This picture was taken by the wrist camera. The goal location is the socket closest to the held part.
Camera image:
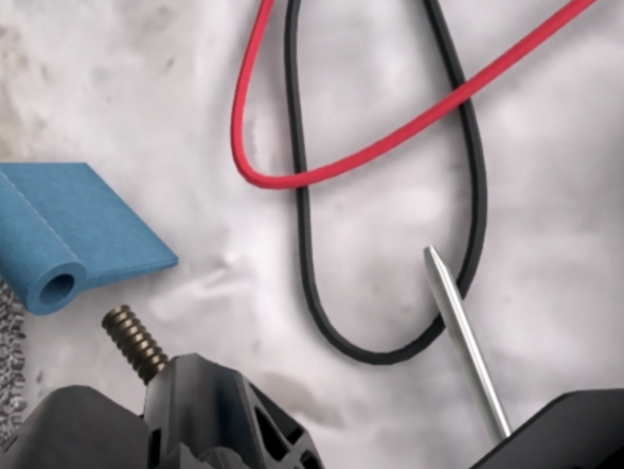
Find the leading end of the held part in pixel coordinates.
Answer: (116, 317)

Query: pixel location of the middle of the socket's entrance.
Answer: (57, 289)

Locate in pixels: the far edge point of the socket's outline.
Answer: (64, 297)

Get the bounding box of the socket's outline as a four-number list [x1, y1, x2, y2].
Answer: [39, 273, 74, 305]

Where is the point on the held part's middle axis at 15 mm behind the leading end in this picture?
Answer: (150, 362)

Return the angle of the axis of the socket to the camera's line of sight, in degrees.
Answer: 58°

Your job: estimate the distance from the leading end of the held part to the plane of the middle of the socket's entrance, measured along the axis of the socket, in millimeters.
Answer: 14 mm

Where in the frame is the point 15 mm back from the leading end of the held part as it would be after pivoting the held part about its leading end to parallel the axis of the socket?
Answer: (154, 361)

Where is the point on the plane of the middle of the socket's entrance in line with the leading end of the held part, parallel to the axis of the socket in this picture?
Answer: (84, 280)

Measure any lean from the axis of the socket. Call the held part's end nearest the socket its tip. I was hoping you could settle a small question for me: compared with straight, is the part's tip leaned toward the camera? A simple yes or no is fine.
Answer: No

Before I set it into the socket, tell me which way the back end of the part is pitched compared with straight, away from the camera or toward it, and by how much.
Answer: Toward the camera by 5°

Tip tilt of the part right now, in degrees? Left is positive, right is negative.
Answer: -4°

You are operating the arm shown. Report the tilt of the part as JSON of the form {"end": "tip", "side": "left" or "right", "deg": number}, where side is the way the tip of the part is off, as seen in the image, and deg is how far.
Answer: {"end": "tip", "side": "right", "deg": 4}

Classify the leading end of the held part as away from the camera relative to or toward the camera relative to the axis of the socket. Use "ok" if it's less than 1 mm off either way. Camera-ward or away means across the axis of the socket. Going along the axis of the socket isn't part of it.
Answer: Away

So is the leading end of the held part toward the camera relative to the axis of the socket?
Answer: No

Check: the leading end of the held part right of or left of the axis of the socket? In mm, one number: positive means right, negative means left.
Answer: +7
